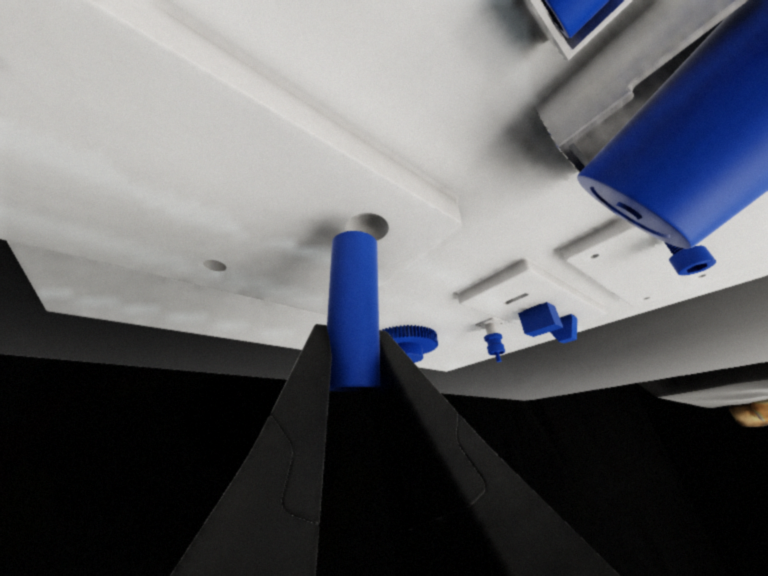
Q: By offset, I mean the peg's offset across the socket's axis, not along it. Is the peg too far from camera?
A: No

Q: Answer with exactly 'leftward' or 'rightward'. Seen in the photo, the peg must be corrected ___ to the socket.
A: rightward

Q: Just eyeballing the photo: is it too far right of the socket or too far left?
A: It's too far left.

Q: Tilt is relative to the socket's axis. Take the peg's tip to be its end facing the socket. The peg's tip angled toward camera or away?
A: toward

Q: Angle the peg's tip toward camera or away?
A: away

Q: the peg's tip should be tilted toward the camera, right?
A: no
